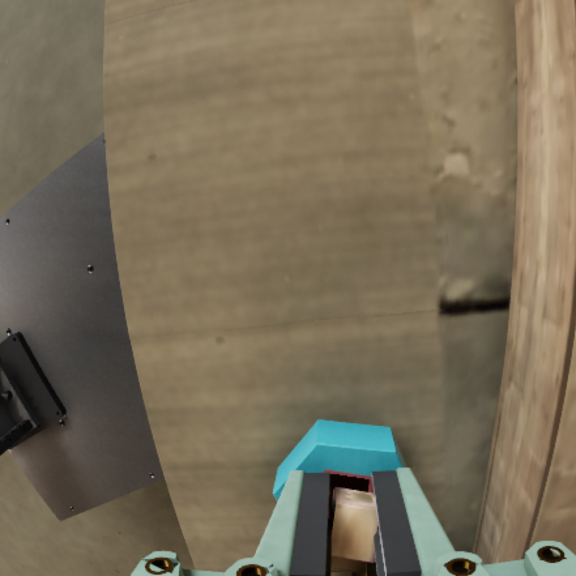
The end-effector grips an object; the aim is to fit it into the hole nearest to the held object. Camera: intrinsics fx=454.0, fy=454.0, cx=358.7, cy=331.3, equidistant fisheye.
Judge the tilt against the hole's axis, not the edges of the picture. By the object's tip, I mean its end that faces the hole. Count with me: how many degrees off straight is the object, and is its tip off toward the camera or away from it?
12 degrees, away from the camera.
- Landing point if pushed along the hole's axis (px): (352, 512)
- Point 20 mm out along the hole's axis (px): (349, 542)
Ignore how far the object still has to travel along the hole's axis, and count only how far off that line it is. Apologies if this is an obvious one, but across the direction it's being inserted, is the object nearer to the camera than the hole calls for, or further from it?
further
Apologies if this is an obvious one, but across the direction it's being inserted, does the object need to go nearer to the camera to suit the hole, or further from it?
nearer
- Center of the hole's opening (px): (347, 502)
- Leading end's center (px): (353, 516)
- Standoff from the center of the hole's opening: 2.5 mm
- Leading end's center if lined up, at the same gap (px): (347, 507)
